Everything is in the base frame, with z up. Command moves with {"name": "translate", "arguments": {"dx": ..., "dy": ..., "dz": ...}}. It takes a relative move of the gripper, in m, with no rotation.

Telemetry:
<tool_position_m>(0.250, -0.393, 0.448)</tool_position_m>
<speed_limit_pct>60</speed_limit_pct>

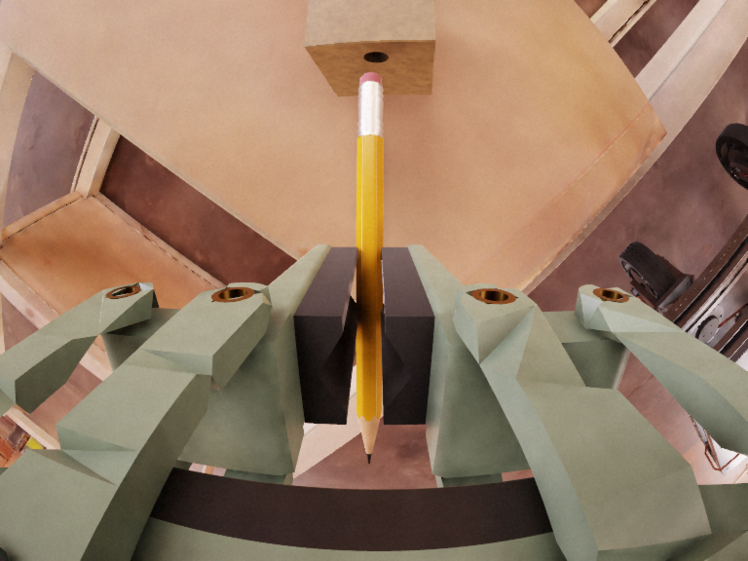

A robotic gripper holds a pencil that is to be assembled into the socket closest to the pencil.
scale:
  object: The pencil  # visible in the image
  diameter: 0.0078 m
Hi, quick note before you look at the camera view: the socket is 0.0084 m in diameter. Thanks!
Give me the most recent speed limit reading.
60%
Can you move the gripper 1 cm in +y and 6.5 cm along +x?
{"name": "translate", "arguments": {"dx": 0.065, "dy": 0.010, "dz": 0.000}}
